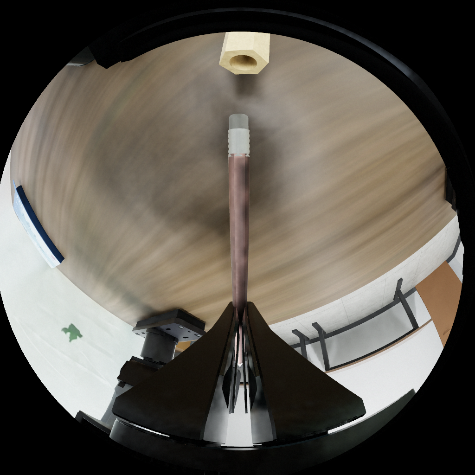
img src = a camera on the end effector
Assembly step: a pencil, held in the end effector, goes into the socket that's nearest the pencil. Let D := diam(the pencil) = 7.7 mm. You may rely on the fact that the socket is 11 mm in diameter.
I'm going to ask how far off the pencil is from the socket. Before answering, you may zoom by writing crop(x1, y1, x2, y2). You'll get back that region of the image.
crop(130, 30, 320, 220)
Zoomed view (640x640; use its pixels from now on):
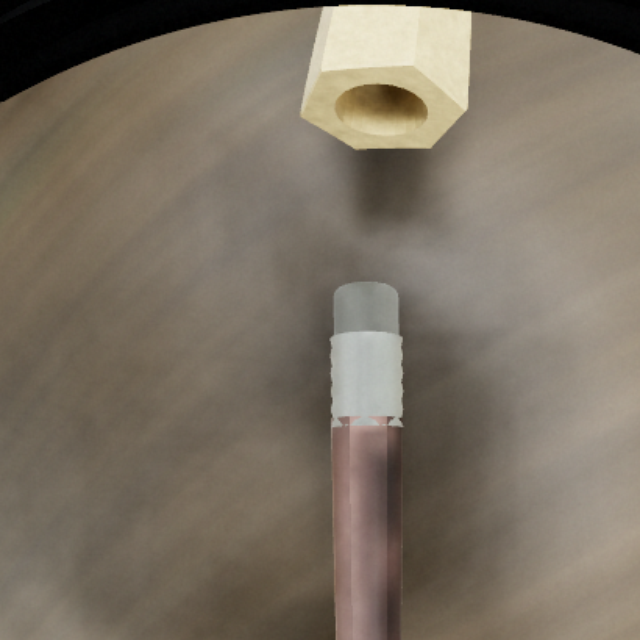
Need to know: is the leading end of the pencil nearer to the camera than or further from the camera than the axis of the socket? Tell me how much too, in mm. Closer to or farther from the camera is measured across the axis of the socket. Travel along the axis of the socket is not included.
0.1 mm nearer
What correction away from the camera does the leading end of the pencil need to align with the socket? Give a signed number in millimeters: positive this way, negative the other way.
0.1
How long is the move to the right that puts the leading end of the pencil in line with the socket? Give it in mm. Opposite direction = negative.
-0.6
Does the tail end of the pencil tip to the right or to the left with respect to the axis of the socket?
Right
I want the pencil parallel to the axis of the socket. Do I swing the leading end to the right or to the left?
Right
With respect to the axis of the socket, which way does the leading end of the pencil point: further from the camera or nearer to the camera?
Nearer
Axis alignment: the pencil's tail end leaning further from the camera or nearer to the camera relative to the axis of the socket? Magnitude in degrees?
6° further
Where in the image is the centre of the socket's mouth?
(381, 110)
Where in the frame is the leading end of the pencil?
(365, 287)
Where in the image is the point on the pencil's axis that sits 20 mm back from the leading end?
(367, 462)
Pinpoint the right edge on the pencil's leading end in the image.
(398, 288)
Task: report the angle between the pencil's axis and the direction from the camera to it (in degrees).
73
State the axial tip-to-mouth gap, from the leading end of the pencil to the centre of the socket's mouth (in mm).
26.9
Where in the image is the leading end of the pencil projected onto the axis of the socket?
(360, 287)
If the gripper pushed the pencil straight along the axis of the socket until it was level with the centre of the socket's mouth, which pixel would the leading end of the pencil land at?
(386, 110)
